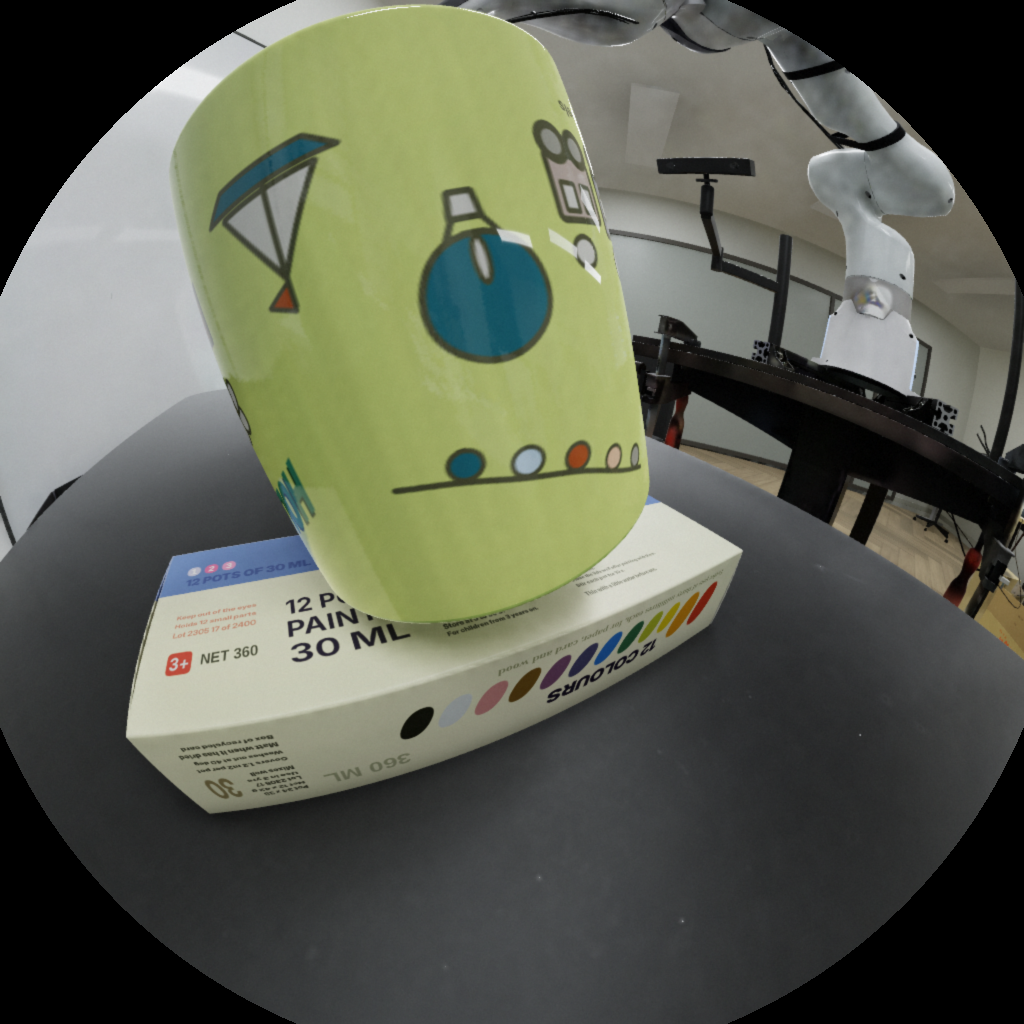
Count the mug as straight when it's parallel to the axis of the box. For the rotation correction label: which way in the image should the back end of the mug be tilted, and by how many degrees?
Right, 20.1°
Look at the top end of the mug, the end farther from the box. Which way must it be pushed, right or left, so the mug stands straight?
Right
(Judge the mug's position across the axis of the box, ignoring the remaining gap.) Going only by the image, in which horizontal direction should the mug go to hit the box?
Rightward
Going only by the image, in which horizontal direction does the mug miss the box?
Leftward
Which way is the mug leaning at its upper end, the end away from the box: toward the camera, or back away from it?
Toward the camera
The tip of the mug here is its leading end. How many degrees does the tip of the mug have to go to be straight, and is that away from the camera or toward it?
5.6°, toward the camera
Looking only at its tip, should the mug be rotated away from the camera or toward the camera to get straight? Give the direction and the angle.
Toward the camera, 5.6°
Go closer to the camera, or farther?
Farther.
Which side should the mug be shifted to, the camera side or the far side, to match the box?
The far side, 6.9 mm.
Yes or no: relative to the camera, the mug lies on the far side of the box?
No
